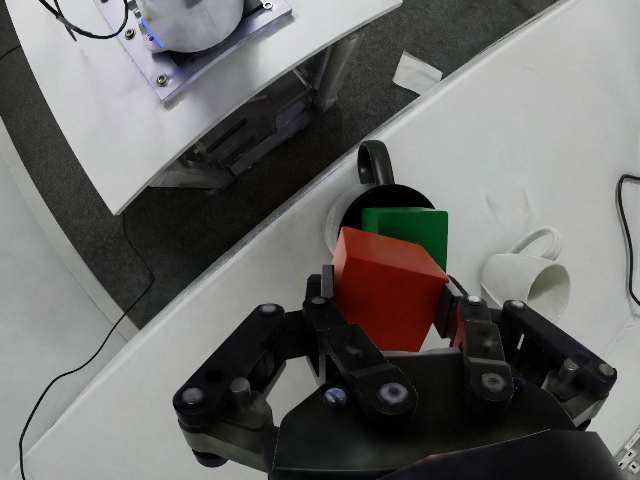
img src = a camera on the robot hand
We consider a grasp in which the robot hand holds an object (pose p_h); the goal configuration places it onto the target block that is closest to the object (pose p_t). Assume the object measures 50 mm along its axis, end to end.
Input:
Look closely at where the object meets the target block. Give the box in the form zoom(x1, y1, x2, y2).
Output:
zoom(230, 130, 510, 410)
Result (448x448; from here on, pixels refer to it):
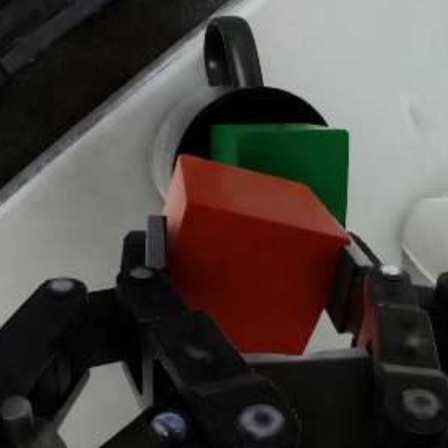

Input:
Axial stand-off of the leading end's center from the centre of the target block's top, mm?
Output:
11 mm

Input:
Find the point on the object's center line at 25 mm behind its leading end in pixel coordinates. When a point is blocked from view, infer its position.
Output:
[235, 259]

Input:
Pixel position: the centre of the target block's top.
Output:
[295, 191]

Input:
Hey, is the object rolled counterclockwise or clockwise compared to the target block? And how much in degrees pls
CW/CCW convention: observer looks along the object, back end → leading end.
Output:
15° clockwise

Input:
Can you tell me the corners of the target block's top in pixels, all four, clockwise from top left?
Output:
[237, 131], [351, 129], [346, 244], [236, 254]

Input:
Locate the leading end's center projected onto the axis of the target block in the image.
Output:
[306, 196]

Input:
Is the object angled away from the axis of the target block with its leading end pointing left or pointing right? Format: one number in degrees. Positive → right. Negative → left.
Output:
7

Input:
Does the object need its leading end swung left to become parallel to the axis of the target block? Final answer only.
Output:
yes

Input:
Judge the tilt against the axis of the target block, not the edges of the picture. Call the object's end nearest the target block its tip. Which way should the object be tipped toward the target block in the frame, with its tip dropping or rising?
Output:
dropping

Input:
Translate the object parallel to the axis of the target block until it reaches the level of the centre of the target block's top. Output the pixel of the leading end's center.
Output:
[219, 221]

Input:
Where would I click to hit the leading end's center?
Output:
[226, 228]

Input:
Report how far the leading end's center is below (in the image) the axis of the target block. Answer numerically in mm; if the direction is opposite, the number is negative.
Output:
11

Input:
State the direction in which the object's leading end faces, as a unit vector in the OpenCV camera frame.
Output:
[0.02, -0.31, 0.95]

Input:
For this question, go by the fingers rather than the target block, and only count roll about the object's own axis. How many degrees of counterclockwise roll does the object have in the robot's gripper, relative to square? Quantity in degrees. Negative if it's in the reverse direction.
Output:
-13

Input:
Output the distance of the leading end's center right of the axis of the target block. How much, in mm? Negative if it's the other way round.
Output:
-32

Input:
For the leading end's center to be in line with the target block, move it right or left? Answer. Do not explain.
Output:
right
